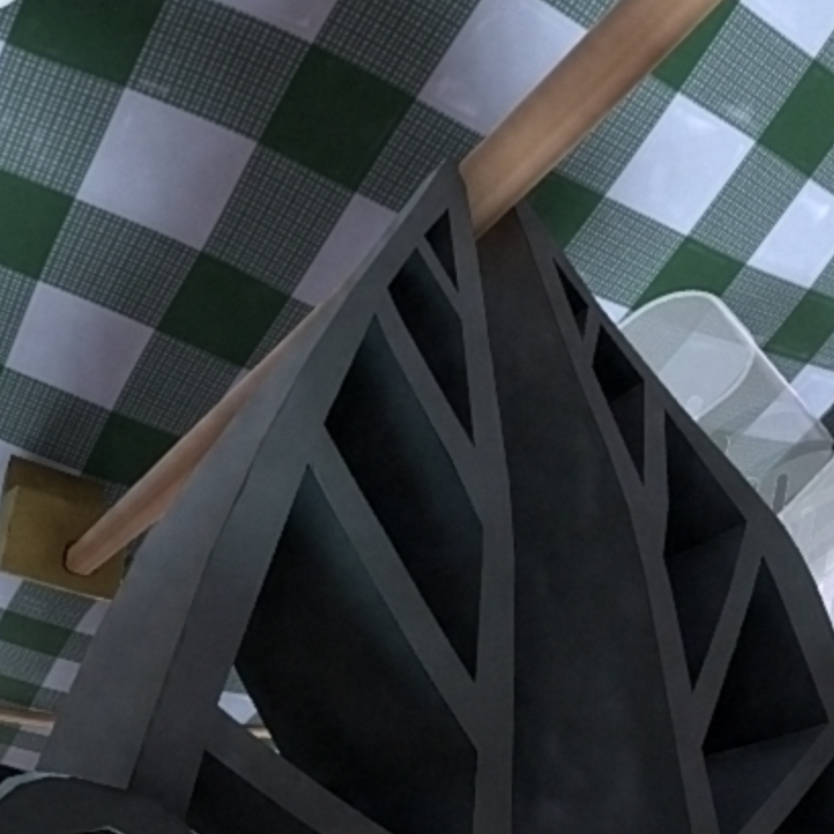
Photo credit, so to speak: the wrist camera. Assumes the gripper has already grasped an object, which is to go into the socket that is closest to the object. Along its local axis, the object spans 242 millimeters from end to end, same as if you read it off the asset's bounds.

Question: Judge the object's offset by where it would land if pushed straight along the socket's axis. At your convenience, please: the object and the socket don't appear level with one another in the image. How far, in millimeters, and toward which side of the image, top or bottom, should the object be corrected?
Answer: Toward the top, 1.2 mm
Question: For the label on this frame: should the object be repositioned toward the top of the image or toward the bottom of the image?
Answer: Top
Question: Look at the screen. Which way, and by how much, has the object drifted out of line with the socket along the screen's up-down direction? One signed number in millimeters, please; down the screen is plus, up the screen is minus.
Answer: +1.2 mm
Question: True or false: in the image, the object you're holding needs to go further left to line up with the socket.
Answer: False
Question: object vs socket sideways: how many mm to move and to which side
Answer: 1.2 mm, right
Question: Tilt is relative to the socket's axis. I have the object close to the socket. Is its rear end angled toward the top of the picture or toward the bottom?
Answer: Top
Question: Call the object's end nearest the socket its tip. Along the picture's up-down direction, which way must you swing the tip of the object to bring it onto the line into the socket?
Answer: Upward
